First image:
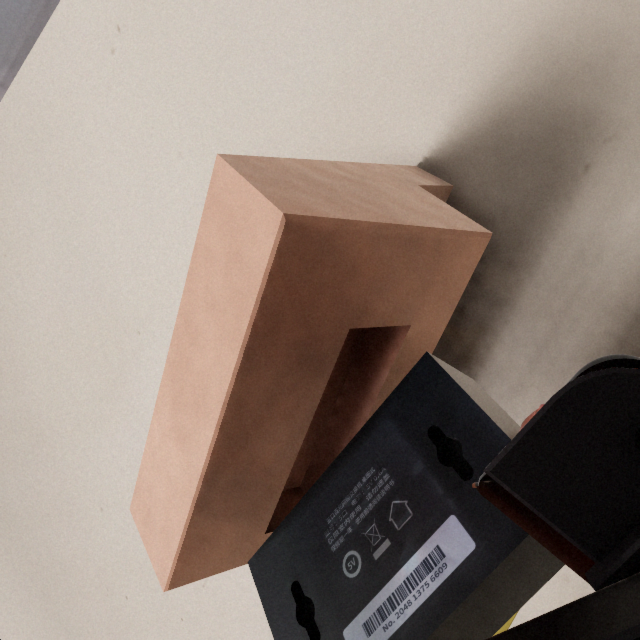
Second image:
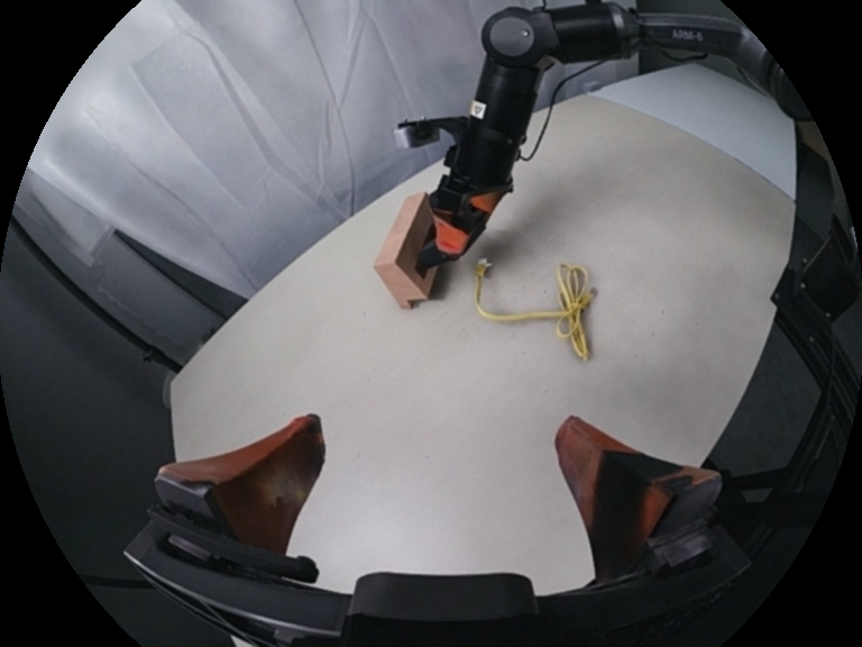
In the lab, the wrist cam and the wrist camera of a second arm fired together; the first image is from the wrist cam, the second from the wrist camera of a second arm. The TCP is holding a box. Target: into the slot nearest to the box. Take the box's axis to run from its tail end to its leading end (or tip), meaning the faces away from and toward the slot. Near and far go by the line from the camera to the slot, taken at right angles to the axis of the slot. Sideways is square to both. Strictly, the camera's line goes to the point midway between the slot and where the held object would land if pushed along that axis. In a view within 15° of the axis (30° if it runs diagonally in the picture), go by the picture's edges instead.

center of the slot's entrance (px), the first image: (333, 436)
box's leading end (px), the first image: (359, 471)
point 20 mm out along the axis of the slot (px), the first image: (370, 483)
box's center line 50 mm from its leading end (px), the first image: (455, 629)
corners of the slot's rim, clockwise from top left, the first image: (349, 328), (411, 325), (320, 516), (264, 534)
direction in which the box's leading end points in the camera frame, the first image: [-0.38, -0.51, 0.77]
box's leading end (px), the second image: (438, 246)
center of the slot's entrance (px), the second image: (428, 249)
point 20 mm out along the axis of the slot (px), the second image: (441, 247)
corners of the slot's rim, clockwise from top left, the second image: (432, 221), (440, 233), (424, 280), (414, 268)
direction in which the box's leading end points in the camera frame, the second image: [-0.73, 0.16, 0.67]
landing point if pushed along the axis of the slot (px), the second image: (427, 248)
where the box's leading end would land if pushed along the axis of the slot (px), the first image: (329, 434)
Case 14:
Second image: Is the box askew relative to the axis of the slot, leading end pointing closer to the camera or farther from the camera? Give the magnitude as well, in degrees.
farther, 5°
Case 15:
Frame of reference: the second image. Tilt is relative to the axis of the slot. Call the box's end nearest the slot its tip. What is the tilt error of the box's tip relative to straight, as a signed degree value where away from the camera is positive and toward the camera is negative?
+5°
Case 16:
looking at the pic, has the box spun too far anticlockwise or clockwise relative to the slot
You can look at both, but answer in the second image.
clockwise
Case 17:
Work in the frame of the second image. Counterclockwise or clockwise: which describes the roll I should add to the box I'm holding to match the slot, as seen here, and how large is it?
Counterclockwise, 22°.
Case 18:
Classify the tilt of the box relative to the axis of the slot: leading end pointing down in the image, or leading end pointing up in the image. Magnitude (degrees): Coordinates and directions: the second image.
down, 10°
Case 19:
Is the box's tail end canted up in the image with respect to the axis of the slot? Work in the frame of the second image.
yes
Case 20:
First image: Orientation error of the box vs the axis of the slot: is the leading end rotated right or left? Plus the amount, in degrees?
right, 6°
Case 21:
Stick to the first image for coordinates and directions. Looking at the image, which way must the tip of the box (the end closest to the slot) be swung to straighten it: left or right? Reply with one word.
left
